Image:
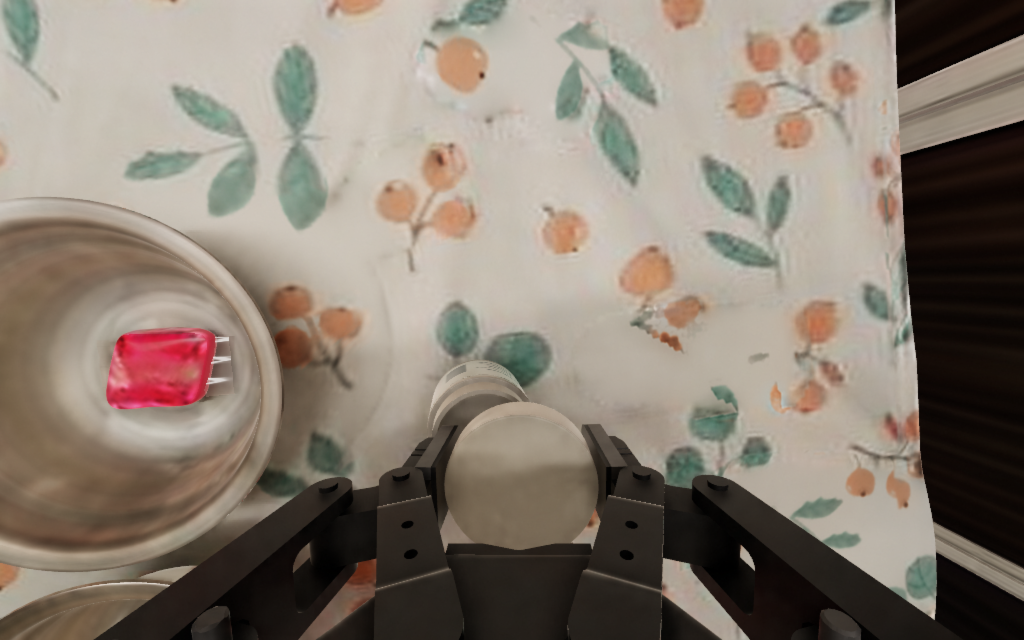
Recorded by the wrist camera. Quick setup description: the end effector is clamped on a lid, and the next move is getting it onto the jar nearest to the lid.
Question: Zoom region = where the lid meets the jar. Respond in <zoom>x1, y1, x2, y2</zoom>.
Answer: <zoom>360, 310, 670, 620</zoom>
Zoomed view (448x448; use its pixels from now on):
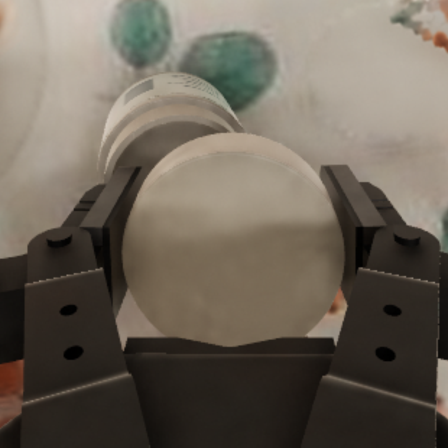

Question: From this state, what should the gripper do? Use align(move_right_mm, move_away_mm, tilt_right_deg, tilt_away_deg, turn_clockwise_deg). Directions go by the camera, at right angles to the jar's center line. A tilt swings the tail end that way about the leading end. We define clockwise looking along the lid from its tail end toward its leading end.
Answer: align(-10.8, -5.9, 10, 1, 0)

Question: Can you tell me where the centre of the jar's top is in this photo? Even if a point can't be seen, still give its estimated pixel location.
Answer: [179, 188]

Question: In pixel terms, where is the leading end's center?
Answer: [233, 230]

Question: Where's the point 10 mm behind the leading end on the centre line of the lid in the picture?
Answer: [232, 253]

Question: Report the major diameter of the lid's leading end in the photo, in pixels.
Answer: 204 px

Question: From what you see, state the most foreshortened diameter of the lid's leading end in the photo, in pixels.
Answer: 191 px

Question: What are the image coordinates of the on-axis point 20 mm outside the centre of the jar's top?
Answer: [185, 223]

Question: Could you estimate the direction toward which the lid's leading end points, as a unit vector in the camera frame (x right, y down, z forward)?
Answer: [0.03, -0.12, 0.99]

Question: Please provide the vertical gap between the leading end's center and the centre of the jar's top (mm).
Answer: 19 mm

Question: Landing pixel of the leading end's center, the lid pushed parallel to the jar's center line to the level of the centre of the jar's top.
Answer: [221, 196]
